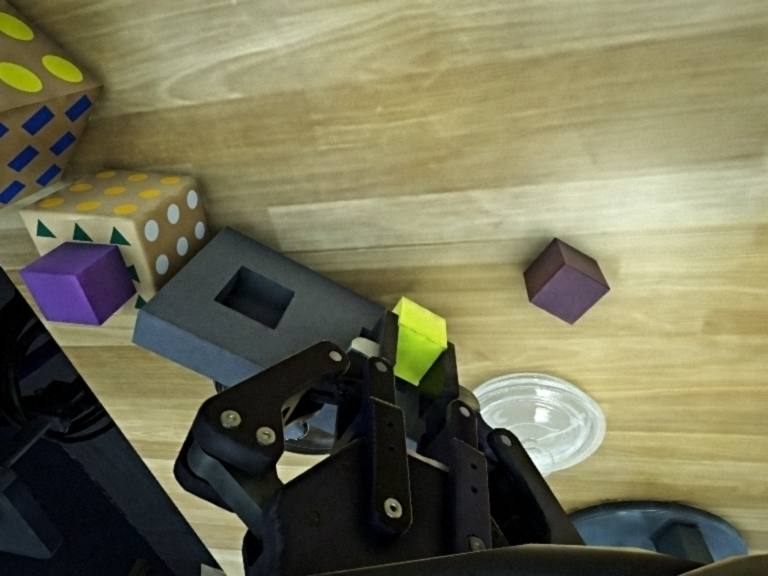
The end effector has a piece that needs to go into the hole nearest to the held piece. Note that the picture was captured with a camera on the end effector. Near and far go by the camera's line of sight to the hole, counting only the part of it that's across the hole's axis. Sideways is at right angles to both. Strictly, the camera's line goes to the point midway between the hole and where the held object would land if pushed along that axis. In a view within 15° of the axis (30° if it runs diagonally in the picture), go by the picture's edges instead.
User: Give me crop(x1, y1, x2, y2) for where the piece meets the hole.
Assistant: crop(300, 290, 460, 450)
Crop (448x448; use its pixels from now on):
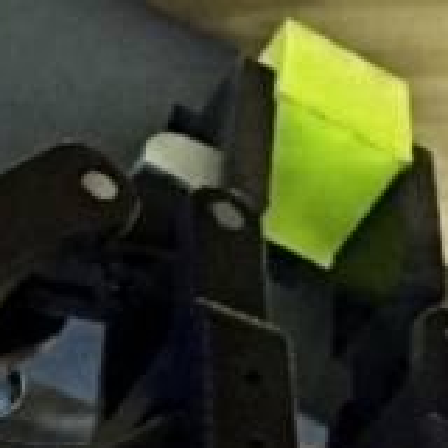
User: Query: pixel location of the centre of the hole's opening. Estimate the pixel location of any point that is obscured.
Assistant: (231, 192)
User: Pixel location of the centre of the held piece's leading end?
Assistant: (269, 193)
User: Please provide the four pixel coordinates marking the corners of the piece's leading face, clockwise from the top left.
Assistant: (214, 122), (330, 183), (328, 271), (199, 204)
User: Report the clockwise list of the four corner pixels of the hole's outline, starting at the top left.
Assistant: (174, 102), (312, 171), (294, 290), (139, 215)
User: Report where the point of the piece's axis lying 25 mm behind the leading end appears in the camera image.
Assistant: (343, 92)
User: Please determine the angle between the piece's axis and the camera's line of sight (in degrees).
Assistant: 58°
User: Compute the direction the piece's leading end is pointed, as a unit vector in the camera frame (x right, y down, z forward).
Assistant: [-0.49, 0.76, 0.43]
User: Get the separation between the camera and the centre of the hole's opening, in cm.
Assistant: 22.2 cm
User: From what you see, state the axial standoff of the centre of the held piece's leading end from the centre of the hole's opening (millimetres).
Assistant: 5.3 mm
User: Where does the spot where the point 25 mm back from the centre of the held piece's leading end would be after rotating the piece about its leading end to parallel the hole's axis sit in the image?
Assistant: (339, 104)
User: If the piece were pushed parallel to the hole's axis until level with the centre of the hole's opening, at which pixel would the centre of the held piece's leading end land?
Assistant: (255, 211)
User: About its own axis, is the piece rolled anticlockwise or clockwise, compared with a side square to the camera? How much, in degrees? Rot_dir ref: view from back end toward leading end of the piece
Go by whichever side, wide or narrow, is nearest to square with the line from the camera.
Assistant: anticlockwise, 17°
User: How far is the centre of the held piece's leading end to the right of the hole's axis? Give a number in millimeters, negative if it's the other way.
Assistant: 5.5
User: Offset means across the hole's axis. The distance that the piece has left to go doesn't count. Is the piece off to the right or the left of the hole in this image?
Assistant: The right
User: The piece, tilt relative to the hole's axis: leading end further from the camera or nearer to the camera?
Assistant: nearer
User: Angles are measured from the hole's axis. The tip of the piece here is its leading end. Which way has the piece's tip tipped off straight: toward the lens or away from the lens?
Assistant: Toward the lens, by 8°.
